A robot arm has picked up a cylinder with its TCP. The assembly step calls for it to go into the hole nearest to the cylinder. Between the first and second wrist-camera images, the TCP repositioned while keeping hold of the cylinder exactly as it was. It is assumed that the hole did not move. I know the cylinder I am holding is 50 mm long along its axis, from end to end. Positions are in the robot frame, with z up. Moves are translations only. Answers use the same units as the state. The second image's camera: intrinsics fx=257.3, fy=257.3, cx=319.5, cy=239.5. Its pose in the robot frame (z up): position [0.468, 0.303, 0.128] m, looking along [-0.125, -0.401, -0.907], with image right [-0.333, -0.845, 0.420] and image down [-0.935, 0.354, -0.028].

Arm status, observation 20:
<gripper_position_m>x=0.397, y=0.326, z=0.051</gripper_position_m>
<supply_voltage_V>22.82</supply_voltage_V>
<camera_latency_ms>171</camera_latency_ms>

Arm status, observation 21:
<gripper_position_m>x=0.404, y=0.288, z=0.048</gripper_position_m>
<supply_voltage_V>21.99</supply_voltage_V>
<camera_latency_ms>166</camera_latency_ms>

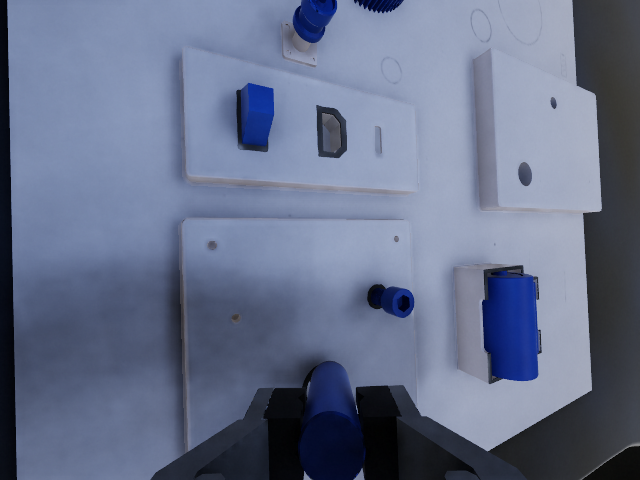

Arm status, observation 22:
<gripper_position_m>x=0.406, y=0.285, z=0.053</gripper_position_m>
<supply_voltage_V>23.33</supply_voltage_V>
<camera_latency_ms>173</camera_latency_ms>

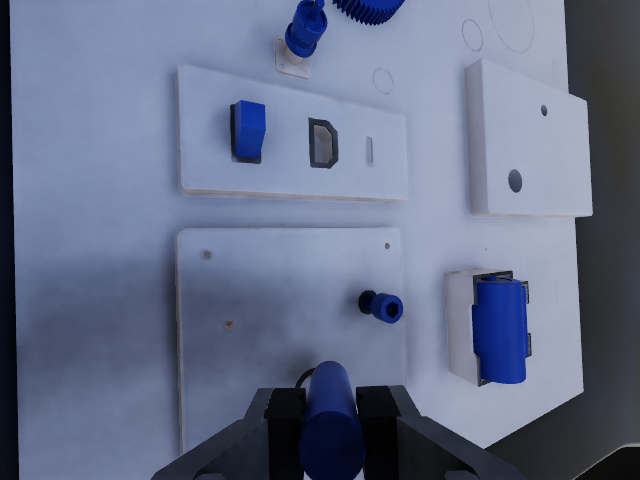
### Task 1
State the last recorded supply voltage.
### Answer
23.33 V
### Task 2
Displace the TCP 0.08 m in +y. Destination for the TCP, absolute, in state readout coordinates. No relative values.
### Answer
x=0.406, y=0.365, z=0.053
